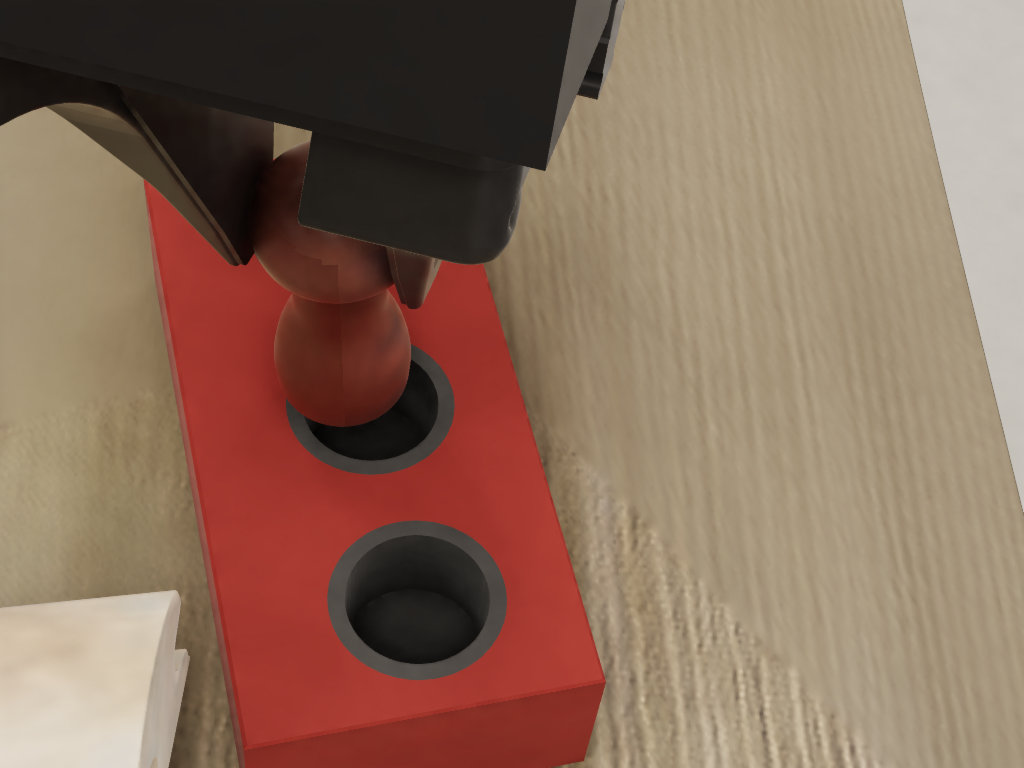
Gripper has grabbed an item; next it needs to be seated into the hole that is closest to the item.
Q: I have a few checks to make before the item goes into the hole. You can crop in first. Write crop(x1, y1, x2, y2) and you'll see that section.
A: crop(20, 130, 510, 620)
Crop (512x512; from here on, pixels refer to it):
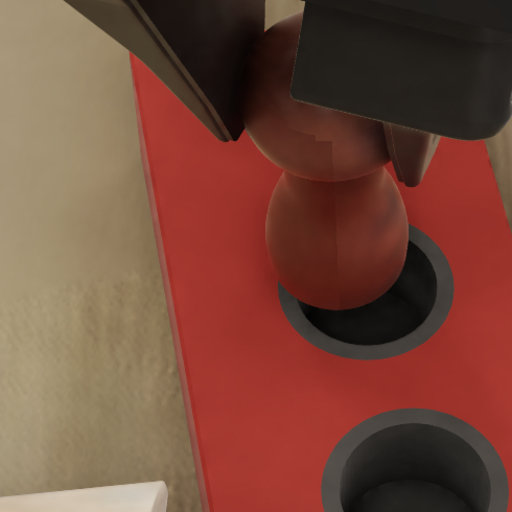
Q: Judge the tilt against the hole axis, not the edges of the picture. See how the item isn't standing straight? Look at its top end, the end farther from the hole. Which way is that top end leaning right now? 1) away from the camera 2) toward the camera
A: 2
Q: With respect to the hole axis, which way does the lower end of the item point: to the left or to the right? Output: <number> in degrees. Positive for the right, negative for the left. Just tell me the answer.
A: 2
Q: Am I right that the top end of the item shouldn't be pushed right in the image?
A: No
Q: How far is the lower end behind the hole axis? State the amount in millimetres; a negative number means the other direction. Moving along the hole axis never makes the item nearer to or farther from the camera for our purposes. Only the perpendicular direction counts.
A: 1
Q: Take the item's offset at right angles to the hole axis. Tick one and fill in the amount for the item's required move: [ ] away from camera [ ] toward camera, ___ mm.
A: Toward camera, 1 mm
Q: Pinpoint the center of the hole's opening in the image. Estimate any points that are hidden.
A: x=366, y=285
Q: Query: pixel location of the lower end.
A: x=338, y=251
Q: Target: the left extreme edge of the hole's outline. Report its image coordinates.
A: x=294, y=283
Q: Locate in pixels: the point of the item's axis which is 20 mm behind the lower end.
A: x=334, y=191
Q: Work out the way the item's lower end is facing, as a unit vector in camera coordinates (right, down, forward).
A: [-0.05, 0.48, 0.87]
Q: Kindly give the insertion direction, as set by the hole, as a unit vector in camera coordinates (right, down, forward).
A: [-0.08, 0.57, 0.82]
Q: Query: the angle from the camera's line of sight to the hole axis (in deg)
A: 34
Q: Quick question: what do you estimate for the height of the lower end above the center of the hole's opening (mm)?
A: 8
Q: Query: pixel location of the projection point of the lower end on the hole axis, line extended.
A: x=367, y=258
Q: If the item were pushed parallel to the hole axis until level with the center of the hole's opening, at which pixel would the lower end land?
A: x=337, y=278
